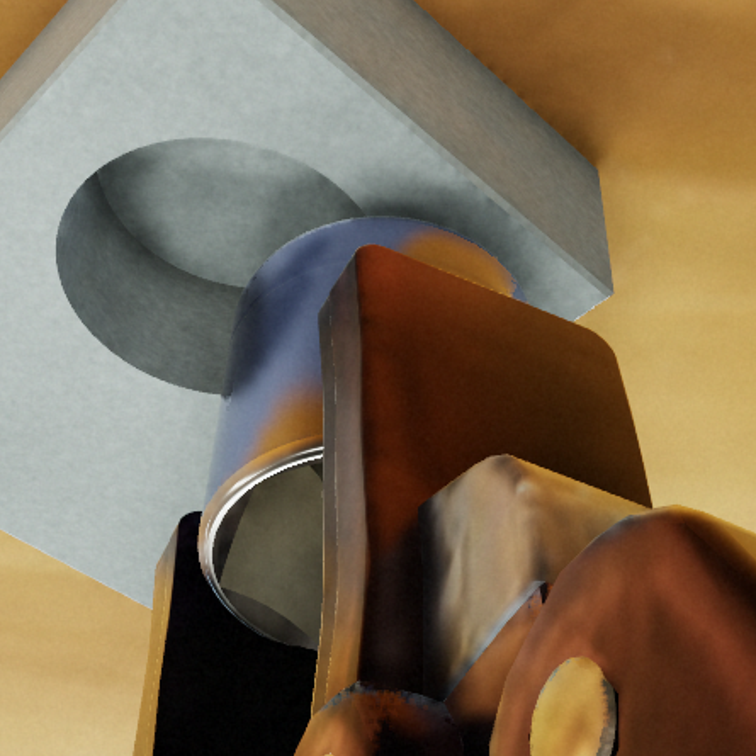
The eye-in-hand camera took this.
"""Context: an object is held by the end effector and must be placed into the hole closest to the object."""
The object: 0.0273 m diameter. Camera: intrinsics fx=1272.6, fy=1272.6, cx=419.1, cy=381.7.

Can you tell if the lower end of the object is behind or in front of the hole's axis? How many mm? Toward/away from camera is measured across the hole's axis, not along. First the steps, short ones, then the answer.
Leading end at x=384, y=326, hole at x=223, y=278
Gap along the axis ≈ 2.2 mm
Pushed straight in, it lands at x=385, y=311
Its miss has a component of 8.9 px away from the viewer
Scale that way ≈ 8.26 px/mm
Offset = 8.9 / 8.26 = 1.1 mm
=> behind, 1.1 mm
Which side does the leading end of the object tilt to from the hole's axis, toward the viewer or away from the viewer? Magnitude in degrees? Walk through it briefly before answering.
Leading end at x=384, y=326
10 mm back along its center line: x=382, y=403
If it were straight, that would be at x=379, y=404
The difference has a component of 2.1 px toward the viewer
At about 8.25 px/mm, that's 2.1 / 8.25 = 0.3 mm
Its tail end leans asin(0.3 / 10) = 2° that way, so its leading end points away from the viewer
=> away, 2°
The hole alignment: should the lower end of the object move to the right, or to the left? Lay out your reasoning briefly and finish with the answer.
Leading end at x=384, y=326, hole at x=223, y=278
Gap along the axis ≈ 2.2 mm
Pushed straight in, it lands at x=385, y=311
Its miss has a component of 165.0 px to the right
Scale that way ≈ 10.96 px/mm
Offset = 165.0 / 10.96 = 15.1 mm
=> left
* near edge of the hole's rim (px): x=234, y=140
